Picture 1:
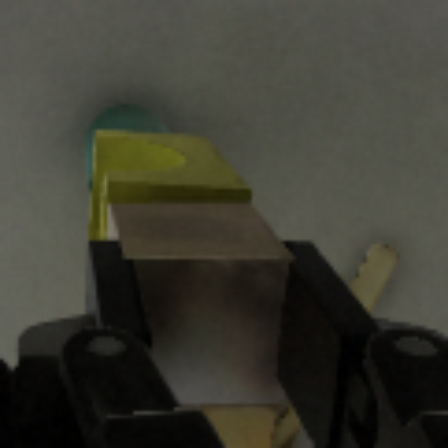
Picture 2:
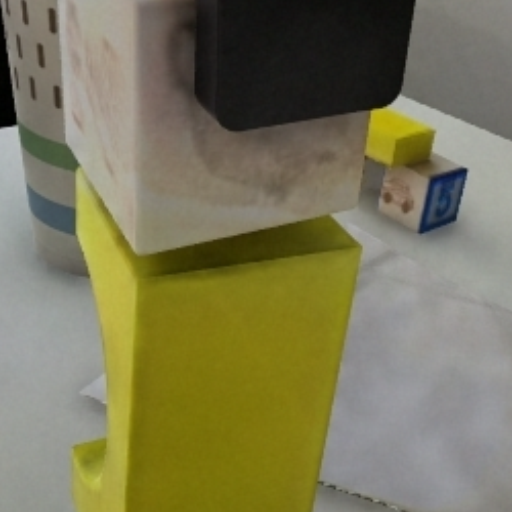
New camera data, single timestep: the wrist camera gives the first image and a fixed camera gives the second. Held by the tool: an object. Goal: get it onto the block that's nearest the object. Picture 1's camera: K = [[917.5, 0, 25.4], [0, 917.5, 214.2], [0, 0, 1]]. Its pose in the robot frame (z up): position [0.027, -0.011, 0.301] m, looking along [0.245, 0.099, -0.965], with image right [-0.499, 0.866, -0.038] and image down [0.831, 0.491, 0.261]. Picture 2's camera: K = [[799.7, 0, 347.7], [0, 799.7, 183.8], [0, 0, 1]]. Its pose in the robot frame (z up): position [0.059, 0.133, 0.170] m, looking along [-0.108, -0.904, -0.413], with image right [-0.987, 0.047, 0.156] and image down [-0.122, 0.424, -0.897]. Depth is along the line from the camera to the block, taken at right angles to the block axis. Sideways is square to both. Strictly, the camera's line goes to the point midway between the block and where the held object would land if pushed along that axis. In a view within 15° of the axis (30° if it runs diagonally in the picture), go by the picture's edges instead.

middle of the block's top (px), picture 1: (172, 254)
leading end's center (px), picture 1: (176, 269)
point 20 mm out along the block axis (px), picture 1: (185, 287)
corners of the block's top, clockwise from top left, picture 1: (105, 180), (253, 188), (237, 326), (95, 317)
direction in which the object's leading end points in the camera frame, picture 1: [-0.02, -0.33, 0.94]
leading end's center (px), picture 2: (207, 175)
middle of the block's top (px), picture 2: (215, 205)
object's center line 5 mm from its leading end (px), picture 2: (209, 141)
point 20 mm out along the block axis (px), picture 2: (229, 59)
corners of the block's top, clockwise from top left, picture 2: (74, 166), (270, 153), (366, 246), (136, 280)
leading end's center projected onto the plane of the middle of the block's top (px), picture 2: (204, 207)
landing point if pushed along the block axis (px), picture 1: (173, 262)
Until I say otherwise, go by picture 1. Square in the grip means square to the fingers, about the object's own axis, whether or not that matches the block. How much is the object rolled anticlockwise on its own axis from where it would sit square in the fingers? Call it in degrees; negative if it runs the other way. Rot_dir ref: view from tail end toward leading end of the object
0
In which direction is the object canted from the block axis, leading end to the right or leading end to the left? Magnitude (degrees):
left, 1°
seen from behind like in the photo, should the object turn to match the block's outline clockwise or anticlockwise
clockwise
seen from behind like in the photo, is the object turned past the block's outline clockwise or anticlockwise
anticlockwise
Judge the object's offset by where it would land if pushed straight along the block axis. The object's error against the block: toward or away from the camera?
Away
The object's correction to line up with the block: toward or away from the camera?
Toward
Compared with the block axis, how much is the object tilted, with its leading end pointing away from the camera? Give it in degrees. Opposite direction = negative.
-5
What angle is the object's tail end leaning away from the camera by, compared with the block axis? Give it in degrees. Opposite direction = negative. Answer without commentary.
5
